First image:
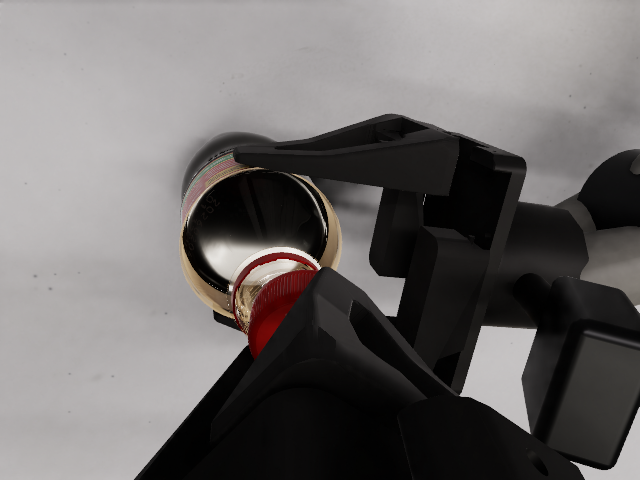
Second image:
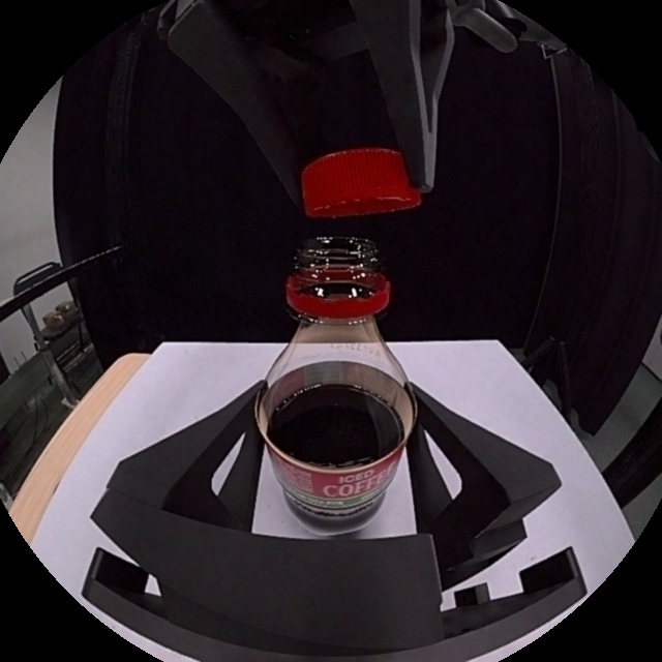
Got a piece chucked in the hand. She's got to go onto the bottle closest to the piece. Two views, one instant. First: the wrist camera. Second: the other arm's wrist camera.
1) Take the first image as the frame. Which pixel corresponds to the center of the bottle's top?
(287, 319)
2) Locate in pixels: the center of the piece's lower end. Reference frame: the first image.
(305, 316)
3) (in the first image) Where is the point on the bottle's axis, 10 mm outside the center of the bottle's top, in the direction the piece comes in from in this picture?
(293, 337)
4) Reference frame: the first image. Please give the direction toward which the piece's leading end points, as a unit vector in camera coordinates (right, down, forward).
[-0.02, -0.44, 0.90]
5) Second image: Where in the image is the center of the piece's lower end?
(363, 209)
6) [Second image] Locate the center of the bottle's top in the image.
(338, 243)
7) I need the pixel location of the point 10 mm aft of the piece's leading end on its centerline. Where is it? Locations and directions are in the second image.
(358, 173)
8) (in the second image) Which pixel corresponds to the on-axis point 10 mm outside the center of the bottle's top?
(338, 207)
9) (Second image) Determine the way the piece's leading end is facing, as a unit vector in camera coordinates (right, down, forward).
[0.13, 0.94, 0.33]
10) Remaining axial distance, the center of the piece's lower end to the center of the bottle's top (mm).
9.7 mm
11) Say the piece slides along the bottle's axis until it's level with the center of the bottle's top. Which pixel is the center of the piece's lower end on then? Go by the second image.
(362, 245)
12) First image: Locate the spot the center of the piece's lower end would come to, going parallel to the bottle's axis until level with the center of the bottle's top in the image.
(299, 300)
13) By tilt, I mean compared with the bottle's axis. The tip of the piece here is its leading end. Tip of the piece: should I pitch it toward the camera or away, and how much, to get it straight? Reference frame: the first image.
Away, 2°
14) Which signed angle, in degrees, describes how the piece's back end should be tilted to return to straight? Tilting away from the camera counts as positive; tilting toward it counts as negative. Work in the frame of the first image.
-2°
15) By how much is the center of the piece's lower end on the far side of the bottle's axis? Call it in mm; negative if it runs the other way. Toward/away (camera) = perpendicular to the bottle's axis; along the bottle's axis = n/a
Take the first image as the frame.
-4.5
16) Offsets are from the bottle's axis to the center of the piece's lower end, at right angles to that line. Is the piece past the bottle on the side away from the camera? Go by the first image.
No
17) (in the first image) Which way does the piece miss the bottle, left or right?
right
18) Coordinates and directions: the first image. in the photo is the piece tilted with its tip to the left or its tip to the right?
right
